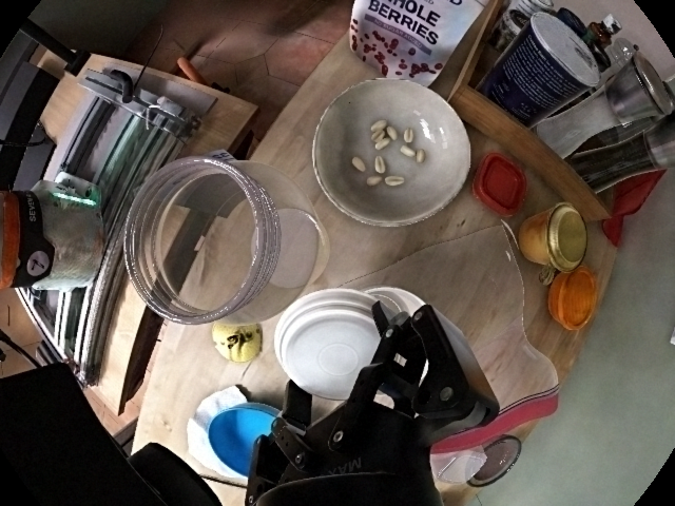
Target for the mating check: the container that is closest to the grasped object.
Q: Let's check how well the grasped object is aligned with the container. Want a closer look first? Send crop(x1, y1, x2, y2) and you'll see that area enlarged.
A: crop(180, 100, 530, 450)
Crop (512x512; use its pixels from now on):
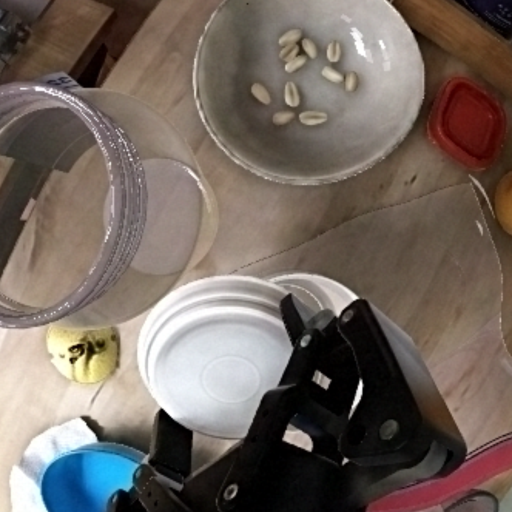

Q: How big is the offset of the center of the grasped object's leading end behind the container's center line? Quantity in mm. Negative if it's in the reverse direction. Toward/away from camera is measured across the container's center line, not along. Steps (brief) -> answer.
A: Leading end at (233, 366), container at (298, 358)
Gap along the axis ≈ 12.4 mm
Pushed straight on, it lands at (233, 358)
Its miss has a component of 15.1 px toward the viewer
Scale that way ≈ 1.72 px/mm
Offset = 15.1 / 1.72 = 8.8 mm
=> -8.8

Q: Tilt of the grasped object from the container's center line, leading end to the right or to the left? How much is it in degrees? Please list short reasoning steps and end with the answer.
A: Leading end at (233, 366)
10 mm back along its center line: (232, 377)
If it were straight, that would be at (233, 373)
The difference has a component of 1.6 px to the left
At about 2.08 px/mm, that's 1.6 / 2.08 = 0.8 mm
Its back end leans asin(0.8 / 10) = 5° that way, so its leading end points to the right
=> 5° right

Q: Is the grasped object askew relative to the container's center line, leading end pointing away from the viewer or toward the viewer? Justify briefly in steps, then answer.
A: Leading end at (233, 366)
10 mm back along its center line: (232, 377)
If it were straight, that would be at (233, 373)
The difference has a component of 4.0 px away from the viewer
At about 1.9 px/mm, that's 4.0 / 1.9 = 2.1 mm
Its back end leans asin(2.1 / 10) = 12° that way, so its leading end points toward the viewer
=> Toward

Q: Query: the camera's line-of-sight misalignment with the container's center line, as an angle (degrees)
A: 21

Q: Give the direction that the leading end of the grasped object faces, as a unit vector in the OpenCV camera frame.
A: [0.04, -0.21, 0.98]

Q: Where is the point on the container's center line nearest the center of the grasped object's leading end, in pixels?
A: (302, 366)

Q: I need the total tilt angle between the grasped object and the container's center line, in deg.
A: 13
